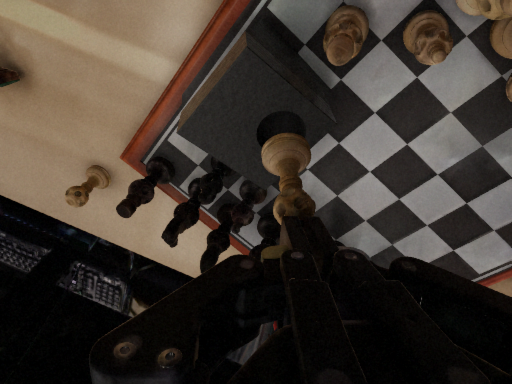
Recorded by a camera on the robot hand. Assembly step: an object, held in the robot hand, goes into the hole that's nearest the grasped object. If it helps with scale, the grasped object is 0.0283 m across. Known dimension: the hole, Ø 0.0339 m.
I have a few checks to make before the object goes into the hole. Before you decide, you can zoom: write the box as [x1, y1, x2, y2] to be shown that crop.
[200, 10, 390, 200]
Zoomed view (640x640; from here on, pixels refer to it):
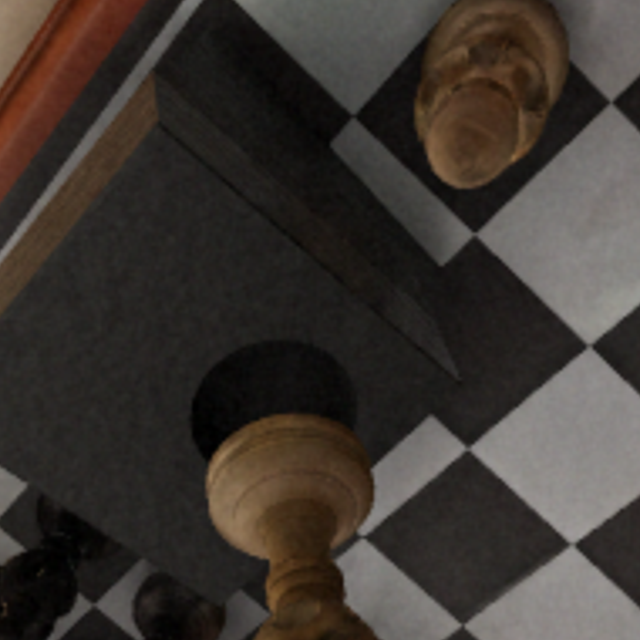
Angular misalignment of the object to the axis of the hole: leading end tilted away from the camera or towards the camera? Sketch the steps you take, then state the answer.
If it were straight, the object would be seen about 34° from end-on
It's seen about 43° from end-on
Its tail end leans 43 - 34 = 9° away from the camera, so its leading end points towards the camera
Answer: Towards
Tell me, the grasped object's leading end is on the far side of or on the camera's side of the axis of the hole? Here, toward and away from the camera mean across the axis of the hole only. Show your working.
Leading end at (287, 474), hole at (273, 416)
Gap along the axis ≈ 36.5 mm
Pushed straight in, it lands at (265, 372)
Its miss has a component of 45.0 px towards the camera
Scale that way ≈ 4.4 px/mm
Offset = 45.0 / 4.4 = 10.2 mm
Answer: Camera's side
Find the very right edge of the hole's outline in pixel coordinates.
(357, 397)
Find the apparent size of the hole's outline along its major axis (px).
169 px
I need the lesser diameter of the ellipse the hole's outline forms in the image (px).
144 px
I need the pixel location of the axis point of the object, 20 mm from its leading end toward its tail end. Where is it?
(300, 557)
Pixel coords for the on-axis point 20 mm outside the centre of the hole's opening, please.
(285, 470)
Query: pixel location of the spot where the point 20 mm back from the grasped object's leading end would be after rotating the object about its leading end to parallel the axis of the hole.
(302, 542)
